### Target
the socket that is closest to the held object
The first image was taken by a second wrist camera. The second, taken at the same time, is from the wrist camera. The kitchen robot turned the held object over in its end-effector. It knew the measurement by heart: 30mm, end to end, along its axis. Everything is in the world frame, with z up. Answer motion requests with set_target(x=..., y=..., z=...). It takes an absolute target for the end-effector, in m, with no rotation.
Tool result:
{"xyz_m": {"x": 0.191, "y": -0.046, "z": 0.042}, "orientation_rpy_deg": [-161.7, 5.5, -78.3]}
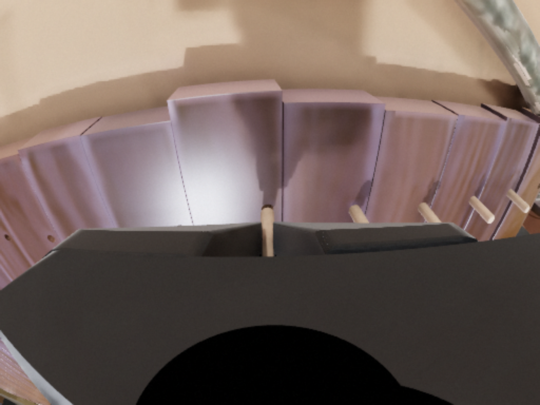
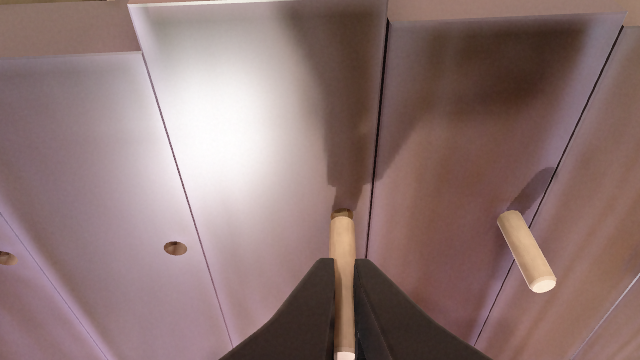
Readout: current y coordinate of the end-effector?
-0.046

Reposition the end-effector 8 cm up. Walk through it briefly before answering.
Now at {"x": 0.191, "y": -0.046, "z": 0.042}
Move by {"x": 0.000, "y": 0.000, "z": 0.080}
x: 0.191 + 0.000 = 0.191
y: -0.046 + 0.000 = -0.046
z: 0.042 + 0.080 = 0.122
Final answer: set_target(x=0.191, y=-0.046, z=0.122)

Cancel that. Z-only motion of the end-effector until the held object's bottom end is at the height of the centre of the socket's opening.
set_target(x=0.191, y=-0.046, z=0.040)

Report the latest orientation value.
[-161.7, 5.5, -78.3]
